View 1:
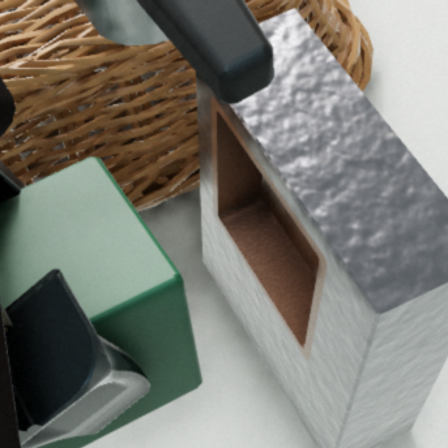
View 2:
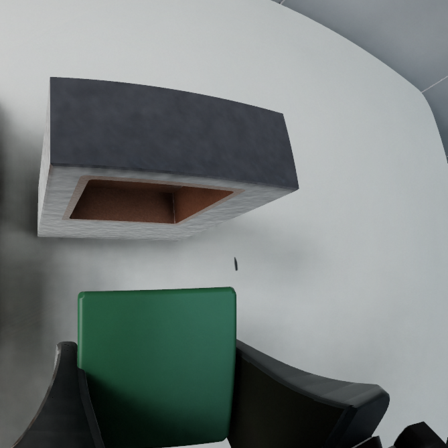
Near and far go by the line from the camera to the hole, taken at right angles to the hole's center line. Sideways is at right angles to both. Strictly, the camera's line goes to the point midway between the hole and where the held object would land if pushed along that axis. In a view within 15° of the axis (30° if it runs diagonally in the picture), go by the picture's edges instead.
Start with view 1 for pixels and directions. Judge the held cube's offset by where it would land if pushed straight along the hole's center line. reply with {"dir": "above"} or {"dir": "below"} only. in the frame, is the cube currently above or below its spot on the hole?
{"dir": "above"}

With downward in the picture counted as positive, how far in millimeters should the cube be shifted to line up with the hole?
+3.5 mm

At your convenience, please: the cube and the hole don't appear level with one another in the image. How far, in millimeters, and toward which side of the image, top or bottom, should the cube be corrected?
Toward the bottom, 3.5 mm

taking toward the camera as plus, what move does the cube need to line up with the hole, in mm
-3.9 mm

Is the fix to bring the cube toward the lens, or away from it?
Away from the lens, 3.9 mm.

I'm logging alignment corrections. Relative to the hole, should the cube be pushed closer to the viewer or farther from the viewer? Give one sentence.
It should be pushed farther from the viewer.
